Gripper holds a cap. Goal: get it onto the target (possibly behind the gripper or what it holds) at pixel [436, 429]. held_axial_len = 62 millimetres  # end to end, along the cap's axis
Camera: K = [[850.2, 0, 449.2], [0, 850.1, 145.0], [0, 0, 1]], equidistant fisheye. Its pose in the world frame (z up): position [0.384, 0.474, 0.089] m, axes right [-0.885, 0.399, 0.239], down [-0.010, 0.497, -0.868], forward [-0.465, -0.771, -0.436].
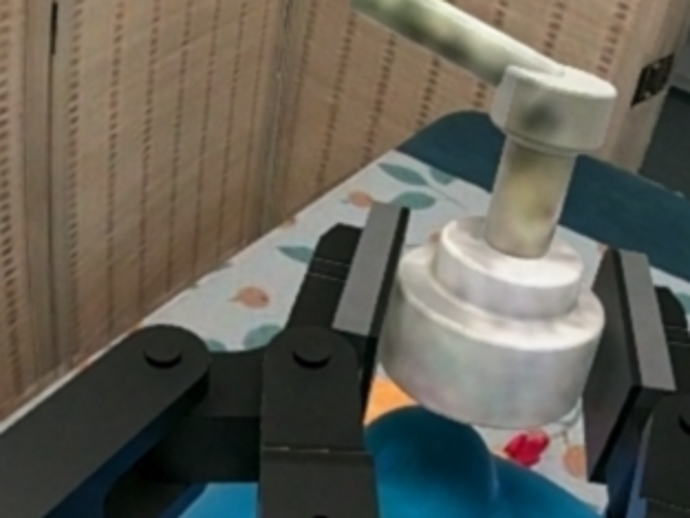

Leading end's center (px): [479, 369]
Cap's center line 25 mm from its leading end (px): [516, 240]
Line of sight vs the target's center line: 45.6°
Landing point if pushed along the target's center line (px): [455, 434]
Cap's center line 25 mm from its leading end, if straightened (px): [520, 253]
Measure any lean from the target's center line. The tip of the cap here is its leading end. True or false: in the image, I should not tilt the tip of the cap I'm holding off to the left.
False
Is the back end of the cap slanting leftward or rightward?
It slants leftward.
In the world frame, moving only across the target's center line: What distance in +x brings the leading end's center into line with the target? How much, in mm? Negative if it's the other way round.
3
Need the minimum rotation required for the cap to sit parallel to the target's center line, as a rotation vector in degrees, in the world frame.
[-9, 3, 0]
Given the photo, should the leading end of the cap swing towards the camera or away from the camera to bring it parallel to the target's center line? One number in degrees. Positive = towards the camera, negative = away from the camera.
-8.8
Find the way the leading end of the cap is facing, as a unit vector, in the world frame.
[0.06, 0.15, -0.99]
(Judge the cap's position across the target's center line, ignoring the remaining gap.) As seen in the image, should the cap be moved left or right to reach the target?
Left
